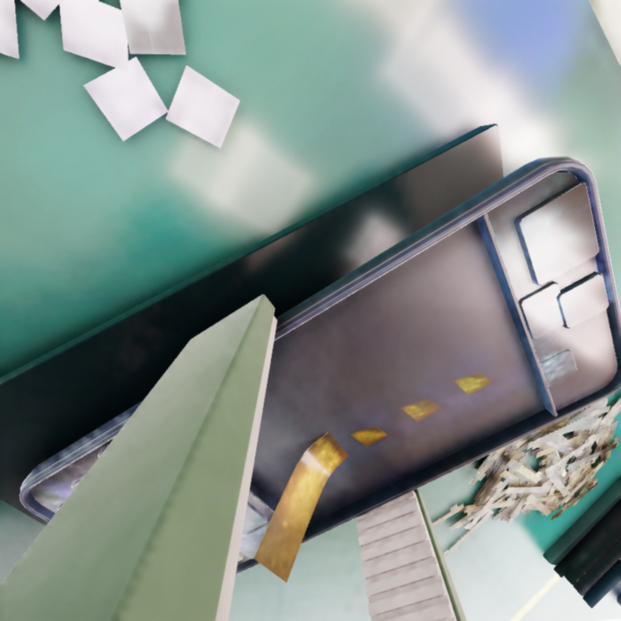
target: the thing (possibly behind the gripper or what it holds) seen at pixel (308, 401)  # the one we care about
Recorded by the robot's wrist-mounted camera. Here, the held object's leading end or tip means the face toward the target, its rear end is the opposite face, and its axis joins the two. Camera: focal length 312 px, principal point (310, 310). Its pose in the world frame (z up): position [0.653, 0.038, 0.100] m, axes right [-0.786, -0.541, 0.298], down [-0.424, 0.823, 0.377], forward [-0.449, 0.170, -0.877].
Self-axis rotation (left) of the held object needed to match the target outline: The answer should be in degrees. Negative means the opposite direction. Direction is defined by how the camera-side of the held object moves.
-8.1
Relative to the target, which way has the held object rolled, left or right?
Left
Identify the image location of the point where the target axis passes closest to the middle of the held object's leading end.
(327, 444)
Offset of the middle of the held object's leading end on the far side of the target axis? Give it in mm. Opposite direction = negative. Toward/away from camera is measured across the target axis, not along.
-10
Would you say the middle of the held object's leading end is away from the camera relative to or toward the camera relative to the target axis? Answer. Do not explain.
Toward
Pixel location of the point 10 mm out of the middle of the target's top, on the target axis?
(316, 419)
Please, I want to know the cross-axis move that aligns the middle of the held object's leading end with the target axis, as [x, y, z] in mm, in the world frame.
[-7.1, 6.9, 0.0]
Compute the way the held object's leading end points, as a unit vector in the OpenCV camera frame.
[-0.09, -0.41, 0.91]
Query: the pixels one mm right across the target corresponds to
2.6
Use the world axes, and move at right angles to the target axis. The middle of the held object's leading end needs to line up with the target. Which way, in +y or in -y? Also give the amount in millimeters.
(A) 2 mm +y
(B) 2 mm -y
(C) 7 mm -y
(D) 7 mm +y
D
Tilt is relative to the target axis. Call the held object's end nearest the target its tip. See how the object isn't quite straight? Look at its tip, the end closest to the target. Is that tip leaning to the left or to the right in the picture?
Right
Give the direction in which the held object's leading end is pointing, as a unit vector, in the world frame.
[-0.16, -0.14, -0.98]
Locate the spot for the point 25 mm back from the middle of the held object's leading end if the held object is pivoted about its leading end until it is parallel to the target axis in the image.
(357, 494)
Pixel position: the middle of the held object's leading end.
(322, 422)
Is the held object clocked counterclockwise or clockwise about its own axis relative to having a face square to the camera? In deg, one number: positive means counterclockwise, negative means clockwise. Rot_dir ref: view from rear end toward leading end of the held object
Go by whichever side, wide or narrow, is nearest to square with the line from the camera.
23.9
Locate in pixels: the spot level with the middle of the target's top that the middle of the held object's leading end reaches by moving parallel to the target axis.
(303, 381)
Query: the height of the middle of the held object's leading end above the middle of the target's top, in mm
22 mm
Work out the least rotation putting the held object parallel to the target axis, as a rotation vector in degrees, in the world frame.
[8, -9, 0]
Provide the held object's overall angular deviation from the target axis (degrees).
12.3°
